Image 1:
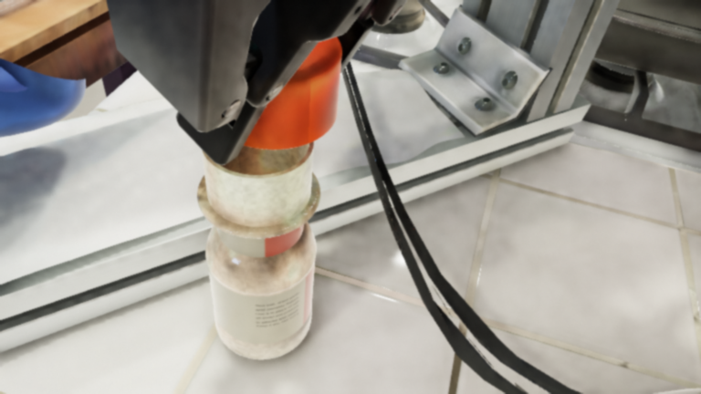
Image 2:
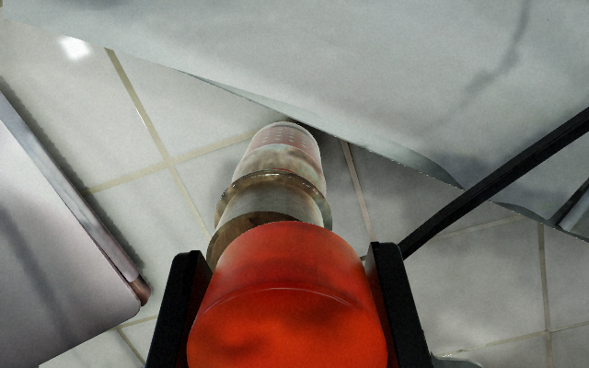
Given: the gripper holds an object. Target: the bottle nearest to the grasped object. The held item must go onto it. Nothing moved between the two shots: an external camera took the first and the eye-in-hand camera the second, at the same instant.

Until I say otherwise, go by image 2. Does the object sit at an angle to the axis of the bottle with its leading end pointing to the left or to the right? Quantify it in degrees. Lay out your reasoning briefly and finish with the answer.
Leading end at (290, 286)
20 mm back along its center line: (287, 347)
If it were straight, that would be at (287, 347)
The difference has a component of 0.4 px to the left
At about 4.46 px/mm, that's 0.4 / 4.46 = 0.1 mm
Its back end leans asin(0.1 / 20) = 0° that way
Answer: 0°

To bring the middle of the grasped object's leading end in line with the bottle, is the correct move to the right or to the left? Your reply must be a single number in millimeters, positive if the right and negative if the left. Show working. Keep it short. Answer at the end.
Leading end at (290, 286), bottle at (267, 265)
Gap along the axis ≈ 9.1 mm
Pushed straight on, it lands at (291, 266)
Its miss has a component of 24.0 px to the right
Scale that way ≈ 3.24 px/mm
Offset = 24.0 / 3.24 = 7.4 mm
Answer: -7.4

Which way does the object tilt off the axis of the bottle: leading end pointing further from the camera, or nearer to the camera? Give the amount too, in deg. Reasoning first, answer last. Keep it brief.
Leading end at (290, 286)
20 mm back along its center line: (287, 347)
If it were straight, that would be at (287, 347)
The difference has a component of 0.5 px nearer to the camera
At about 3.22 px/mm, that's 0.5 / 3.22 = 0.2 mm
Its back end leans asin(0.2 / 20) = 1° that way, so its leading end points further from the camera
Answer: 1° further
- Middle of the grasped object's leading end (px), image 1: (273, 109)
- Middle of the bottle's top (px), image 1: (258, 140)
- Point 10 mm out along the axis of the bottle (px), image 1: (257, 116)
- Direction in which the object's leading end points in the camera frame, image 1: [-0.08, 0.71, 0.70]
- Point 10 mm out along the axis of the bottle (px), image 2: (263, 287)
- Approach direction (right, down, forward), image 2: [0.02, -0.39, 0.92]
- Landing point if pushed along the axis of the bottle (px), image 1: (273, 130)
